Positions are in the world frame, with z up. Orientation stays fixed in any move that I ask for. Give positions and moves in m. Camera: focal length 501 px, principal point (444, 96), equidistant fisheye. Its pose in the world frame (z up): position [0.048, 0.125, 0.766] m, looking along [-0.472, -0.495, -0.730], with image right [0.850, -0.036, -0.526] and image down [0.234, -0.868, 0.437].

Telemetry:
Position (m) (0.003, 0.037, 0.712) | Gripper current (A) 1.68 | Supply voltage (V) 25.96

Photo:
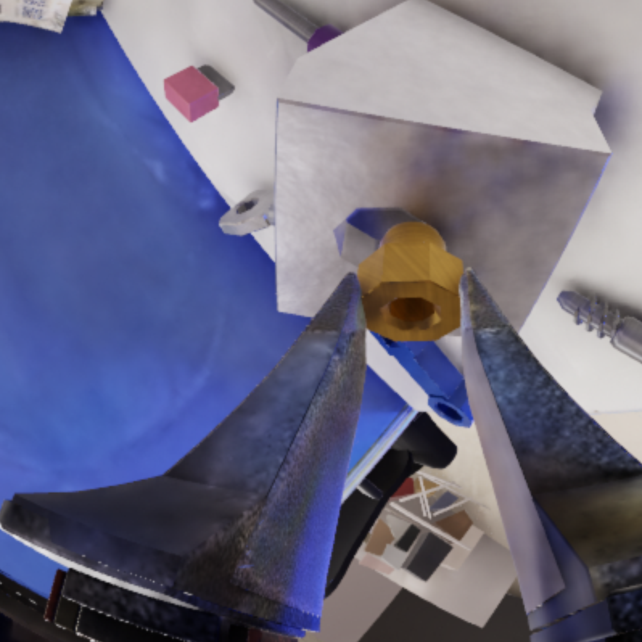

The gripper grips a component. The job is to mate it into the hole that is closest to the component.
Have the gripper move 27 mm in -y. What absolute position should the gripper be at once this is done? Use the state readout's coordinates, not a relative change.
(0.003, 0.010, 0.712)
